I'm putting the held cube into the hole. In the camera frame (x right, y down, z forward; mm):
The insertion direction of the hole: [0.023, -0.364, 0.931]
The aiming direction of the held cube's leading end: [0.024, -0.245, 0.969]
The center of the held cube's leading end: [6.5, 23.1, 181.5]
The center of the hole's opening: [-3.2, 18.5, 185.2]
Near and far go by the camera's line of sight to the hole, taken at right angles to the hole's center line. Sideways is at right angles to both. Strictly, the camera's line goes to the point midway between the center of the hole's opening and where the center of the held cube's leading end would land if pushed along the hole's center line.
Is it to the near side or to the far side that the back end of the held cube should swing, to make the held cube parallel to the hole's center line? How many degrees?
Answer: 7° to the far side
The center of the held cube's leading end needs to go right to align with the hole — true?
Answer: no
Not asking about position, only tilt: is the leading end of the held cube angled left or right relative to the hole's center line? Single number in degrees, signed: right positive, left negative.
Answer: 0
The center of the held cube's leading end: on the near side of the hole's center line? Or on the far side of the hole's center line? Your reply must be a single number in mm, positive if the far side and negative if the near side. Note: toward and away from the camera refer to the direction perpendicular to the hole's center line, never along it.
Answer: 2.6
